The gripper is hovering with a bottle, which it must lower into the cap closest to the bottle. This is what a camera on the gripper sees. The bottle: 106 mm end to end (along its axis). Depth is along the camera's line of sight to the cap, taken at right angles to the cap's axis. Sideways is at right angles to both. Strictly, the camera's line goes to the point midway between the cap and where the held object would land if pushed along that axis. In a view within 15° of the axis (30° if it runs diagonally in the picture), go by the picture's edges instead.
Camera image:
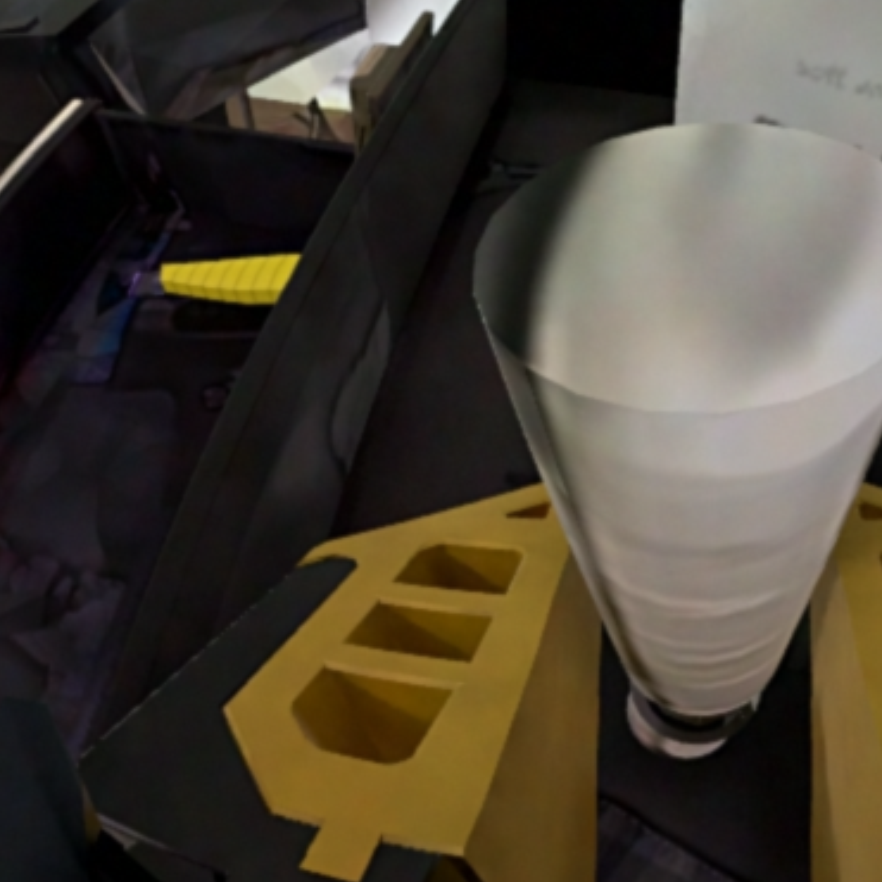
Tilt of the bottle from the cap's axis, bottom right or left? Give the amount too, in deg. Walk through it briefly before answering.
Bottom at [698, 680]
50 mm back along its center line: [701, 575]
If it were straight, that would be at [754, 578]
The difference has a component of 47.6 px left
At about 8.14 px/mm, that's 47.6 / 8.14 = 5.8 mm
Its top leans asin(5.8 / 50) = 7° that way, so its bottom points right
Final answer: Right, 7°

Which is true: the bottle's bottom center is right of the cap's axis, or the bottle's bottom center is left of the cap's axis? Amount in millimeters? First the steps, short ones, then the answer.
Bottom at [698, 680], cap at [695, 684]
Gap along the axis ≈ 3.6 mm
Pushed straight in, it lands at [695, 685]
Its miss has a component of 0.6 px right
Scale that way ≈ 5.53 px/mm
Offset = 0.6 / 5.53 = 0.1 mm
Final answer: Right, 0.1 mm
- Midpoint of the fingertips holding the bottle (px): [706, 502]
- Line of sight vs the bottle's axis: 15°
